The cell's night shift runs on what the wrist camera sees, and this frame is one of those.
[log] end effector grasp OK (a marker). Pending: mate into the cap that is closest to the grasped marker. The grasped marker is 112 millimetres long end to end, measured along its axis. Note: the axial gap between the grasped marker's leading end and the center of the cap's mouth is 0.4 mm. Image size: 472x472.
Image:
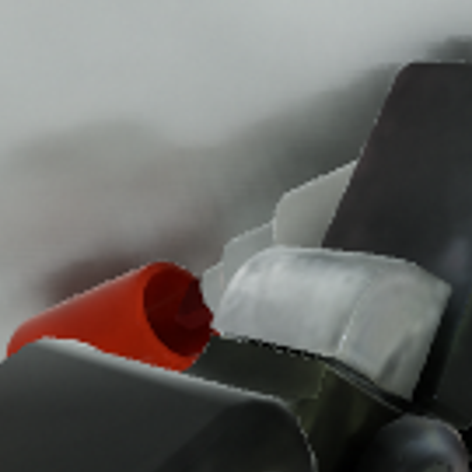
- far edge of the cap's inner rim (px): (206, 299)
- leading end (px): (182, 314)
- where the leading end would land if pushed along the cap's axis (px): (180, 316)
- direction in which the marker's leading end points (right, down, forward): [-0.87, 0.36, 0.34]
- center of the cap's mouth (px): (179, 313)
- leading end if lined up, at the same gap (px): (182, 312)
